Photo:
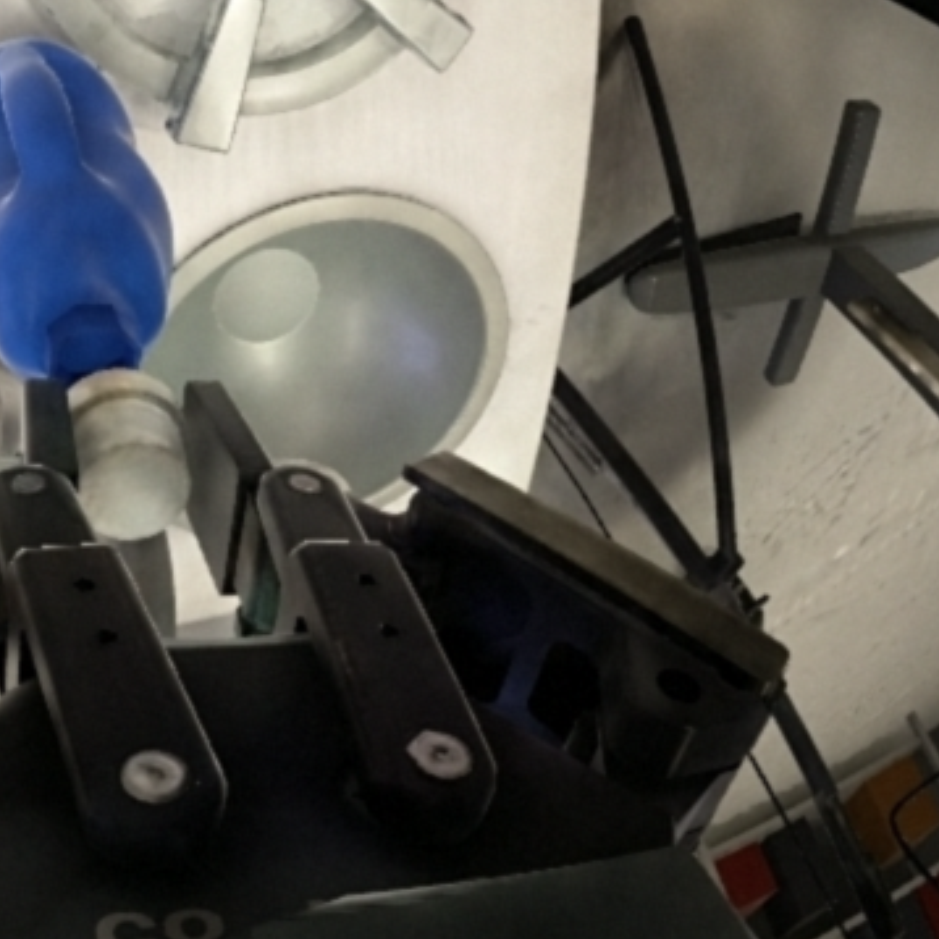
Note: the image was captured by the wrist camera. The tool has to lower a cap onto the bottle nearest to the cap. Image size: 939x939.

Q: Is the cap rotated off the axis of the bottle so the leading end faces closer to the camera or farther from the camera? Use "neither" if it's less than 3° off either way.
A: Farther

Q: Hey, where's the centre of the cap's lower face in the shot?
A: (116, 428)

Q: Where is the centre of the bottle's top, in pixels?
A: (95, 365)

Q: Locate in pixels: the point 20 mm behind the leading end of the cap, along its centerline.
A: (130, 482)

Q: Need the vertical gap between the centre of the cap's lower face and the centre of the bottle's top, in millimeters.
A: 19.5 mm

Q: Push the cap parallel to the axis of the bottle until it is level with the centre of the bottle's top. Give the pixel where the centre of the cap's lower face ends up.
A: (98, 365)

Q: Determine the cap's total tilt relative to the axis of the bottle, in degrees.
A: 15°
